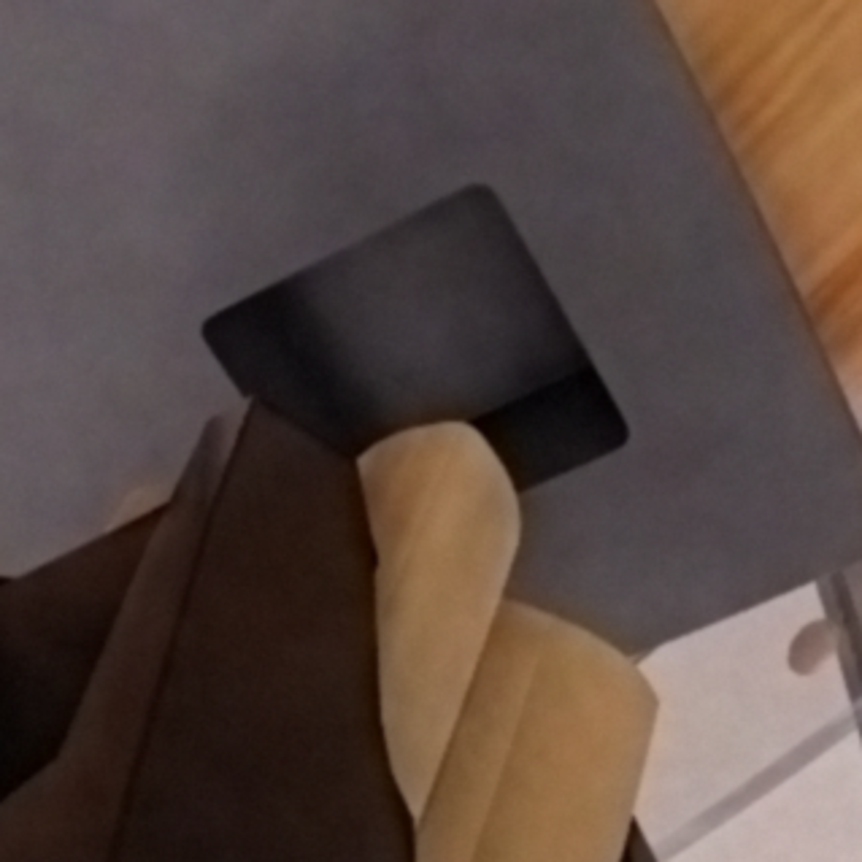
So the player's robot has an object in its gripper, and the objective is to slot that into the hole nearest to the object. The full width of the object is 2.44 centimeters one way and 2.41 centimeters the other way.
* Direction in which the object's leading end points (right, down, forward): [0.34, -0.56, 0.75]
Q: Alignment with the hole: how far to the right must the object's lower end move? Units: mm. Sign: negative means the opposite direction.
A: -0.1
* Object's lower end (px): (392, 603)
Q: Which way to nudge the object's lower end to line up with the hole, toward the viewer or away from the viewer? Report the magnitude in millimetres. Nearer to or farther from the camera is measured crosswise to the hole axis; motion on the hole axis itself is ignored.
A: Away, 4.0 mm
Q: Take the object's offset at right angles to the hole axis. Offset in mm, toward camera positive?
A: 4.0 mm
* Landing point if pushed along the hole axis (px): (423, 341)
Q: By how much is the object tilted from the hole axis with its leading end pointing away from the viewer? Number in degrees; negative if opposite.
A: -14
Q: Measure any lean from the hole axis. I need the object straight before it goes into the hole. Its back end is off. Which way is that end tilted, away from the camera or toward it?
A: Away from the camera.
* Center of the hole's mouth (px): (417, 385)
